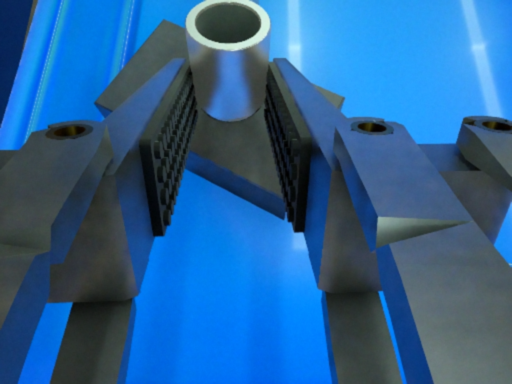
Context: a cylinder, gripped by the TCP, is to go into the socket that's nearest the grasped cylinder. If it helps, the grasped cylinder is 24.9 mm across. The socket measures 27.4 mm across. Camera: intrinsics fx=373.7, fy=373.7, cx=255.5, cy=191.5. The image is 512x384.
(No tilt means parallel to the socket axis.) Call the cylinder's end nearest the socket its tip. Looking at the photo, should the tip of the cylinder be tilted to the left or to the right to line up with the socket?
To the right.
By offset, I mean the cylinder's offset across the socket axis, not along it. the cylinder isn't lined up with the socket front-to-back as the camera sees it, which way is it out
forward, toward the camera
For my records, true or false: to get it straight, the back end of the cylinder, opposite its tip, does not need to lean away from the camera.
True
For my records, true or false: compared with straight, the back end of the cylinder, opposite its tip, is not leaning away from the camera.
False
